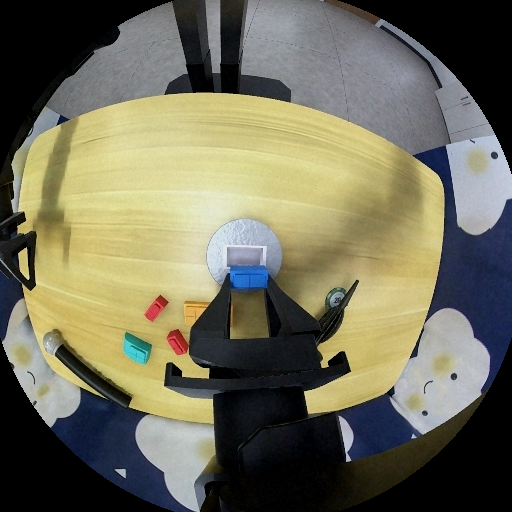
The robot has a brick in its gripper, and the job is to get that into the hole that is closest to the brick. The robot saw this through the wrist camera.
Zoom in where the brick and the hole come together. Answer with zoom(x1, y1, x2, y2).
zoom(200, 250, 300, 350)
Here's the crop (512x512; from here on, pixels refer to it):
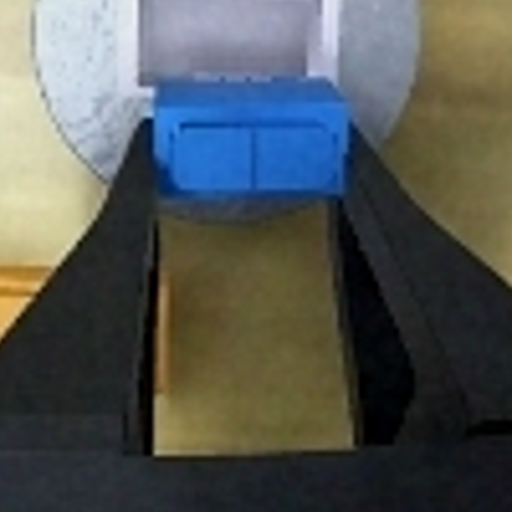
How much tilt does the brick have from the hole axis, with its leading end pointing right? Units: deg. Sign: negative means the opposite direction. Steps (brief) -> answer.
Leading end at (243, 120)
20 mm back along its center line: (252, 153)
If it were straight, that would be at (253, 151)
The difference has a component of 0.5 px left
At about 6.24 px/mm, that's 0.5 / 6.24 = 0.1 mm
Its tail end leans asin(0.1 / 20) = 0° that way
So: 0
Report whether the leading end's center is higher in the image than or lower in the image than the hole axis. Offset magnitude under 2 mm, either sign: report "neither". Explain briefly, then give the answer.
Leading end at (243, 120), hole at (229, 38)
Gap along the axis ≈ 21.3 mm
Pushed straight in, it lands at (234, 95)
Its miss has a component of 57.6 px toward the bottom of the picture
Scale that way ≈ 4.89 px/mm
Offset = 57.6 / 4.89 = 11.8 mm
So: lower
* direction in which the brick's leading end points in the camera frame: [-0.12, -0.17, 0.98]
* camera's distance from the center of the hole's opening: 18.9 cm
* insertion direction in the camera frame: [-0.12, -0.15, 0.98]
